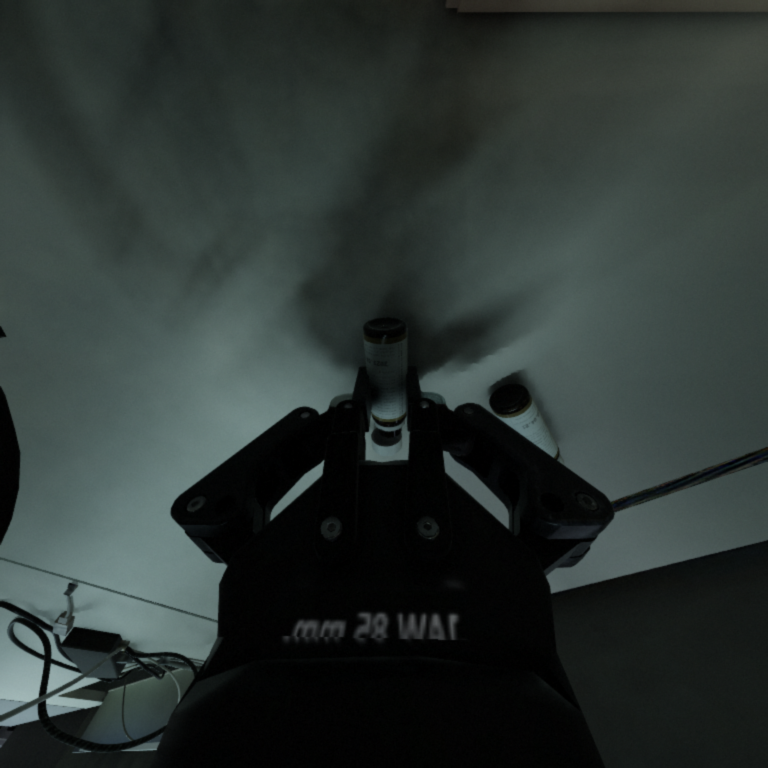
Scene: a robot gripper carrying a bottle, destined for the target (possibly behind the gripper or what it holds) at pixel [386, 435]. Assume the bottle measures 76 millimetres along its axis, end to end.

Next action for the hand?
Shift the bottle 3 mm left and 2 mm to the near side. Then guide it straight in.
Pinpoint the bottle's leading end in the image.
(390, 429)
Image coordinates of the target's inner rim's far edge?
(386, 426)
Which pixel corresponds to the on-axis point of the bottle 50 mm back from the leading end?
(386, 367)
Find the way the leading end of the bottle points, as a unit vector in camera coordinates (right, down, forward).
[0.05, 0.83, 0.55]
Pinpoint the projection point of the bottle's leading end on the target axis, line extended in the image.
(386, 431)
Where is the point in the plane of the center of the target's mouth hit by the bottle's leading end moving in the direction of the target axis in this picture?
(390, 433)
